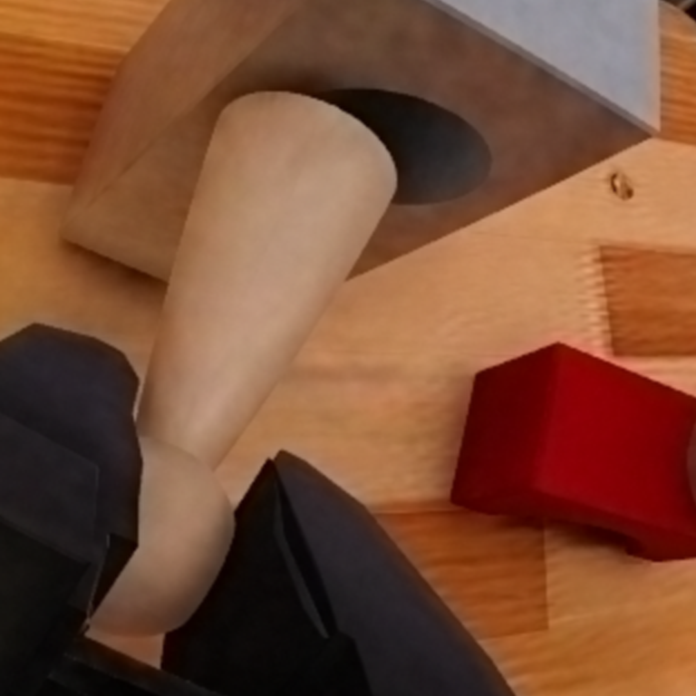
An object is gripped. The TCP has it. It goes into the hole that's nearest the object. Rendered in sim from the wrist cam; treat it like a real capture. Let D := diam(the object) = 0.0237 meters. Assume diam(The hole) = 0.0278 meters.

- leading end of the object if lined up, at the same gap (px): (377, 178)
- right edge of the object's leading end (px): (395, 189)
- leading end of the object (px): (304, 158)
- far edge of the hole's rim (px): (369, 200)
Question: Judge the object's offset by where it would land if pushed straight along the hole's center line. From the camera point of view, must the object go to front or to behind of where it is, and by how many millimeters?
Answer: To behind, 1 mm
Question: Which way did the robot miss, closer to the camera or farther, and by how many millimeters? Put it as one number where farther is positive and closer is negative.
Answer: -1 mm
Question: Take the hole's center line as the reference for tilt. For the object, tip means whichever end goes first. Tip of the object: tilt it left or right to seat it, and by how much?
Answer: Left by 8°
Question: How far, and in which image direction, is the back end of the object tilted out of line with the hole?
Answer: 8° to the left
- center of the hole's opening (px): (382, 151)
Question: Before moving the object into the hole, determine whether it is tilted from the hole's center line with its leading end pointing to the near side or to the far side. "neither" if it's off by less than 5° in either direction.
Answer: far side
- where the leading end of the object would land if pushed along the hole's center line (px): (311, 132)
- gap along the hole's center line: 4 mm
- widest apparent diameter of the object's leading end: 191 px
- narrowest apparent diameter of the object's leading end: 113 px
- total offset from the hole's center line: 9 mm
